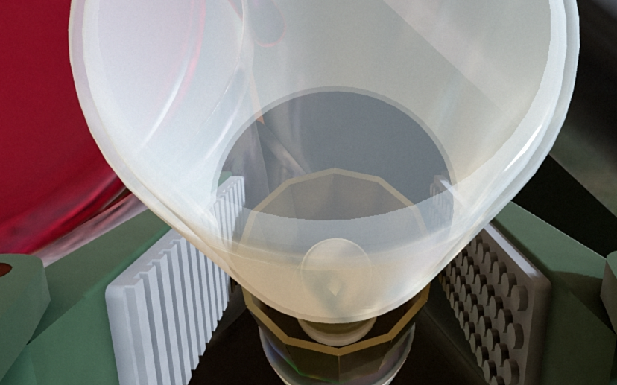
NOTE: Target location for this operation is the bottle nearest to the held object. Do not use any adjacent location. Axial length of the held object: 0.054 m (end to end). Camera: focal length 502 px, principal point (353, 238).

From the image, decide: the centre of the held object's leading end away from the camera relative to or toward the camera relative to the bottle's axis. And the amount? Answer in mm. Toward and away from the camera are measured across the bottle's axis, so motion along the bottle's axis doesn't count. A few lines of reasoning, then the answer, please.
Bottom at (335, 198), bottle at (336, 255)
Gap along the axis ≈ 11.1 mm
Pushed straight on, it lands at (335, 222)
Its miss has a component of 32.2 px away from the camera
Scale that way ≈ 4.42 px/mm
Offset = 32.2 / 4.42 = 7.3 mm
Answer: Away, 7.3 mm
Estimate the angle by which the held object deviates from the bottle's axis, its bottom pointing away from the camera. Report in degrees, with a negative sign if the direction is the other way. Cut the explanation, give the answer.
10
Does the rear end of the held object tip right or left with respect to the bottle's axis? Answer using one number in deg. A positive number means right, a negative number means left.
-1
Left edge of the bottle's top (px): (235, 256)
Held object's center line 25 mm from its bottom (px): (332, 142)
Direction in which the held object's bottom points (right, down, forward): [-0.02, 0.24, 0.97]
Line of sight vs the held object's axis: 18 degrees
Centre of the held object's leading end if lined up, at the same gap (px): (335, 233)
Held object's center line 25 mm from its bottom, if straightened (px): (334, 117)
